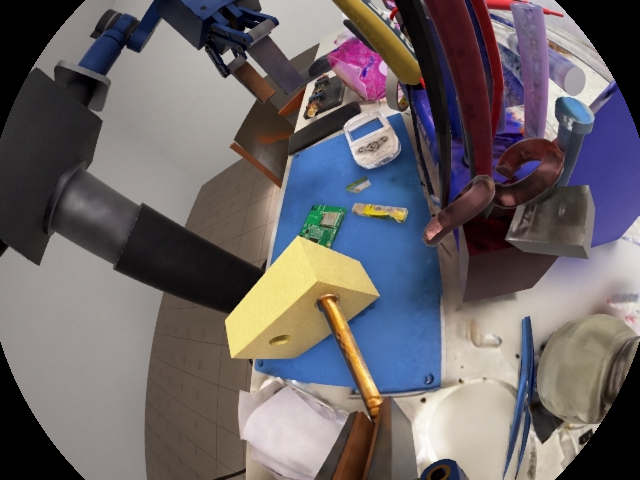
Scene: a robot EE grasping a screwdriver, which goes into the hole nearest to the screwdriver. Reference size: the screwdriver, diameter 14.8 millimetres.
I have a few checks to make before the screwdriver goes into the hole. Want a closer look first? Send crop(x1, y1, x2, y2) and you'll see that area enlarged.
crop(270, 260, 400, 390)
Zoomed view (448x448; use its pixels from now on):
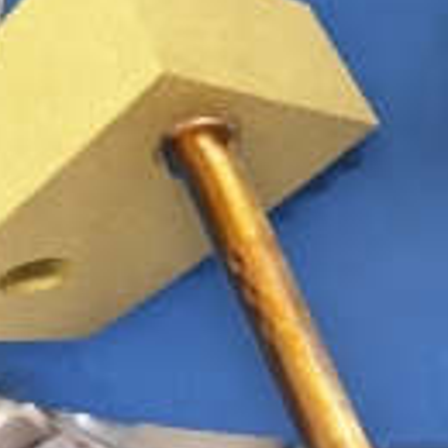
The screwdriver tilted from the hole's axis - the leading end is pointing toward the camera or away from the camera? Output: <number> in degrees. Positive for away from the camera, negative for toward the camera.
2
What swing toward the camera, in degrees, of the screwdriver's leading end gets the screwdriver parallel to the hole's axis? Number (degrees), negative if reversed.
2
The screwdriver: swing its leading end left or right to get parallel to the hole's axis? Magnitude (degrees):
left, 1°
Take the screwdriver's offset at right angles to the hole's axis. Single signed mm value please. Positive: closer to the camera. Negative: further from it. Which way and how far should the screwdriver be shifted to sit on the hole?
-7.0
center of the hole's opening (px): (198, 143)
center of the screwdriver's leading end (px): (194, 130)
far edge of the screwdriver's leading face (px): (202, 148)
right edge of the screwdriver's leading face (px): (231, 114)
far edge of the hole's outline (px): (207, 163)
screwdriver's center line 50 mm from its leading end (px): (303, 377)
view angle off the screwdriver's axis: 61°
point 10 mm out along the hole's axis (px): (217, 187)
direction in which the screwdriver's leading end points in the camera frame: [-0.33, -0.65, 0.68]
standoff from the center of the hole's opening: 0.7 mm
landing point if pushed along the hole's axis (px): (193, 127)
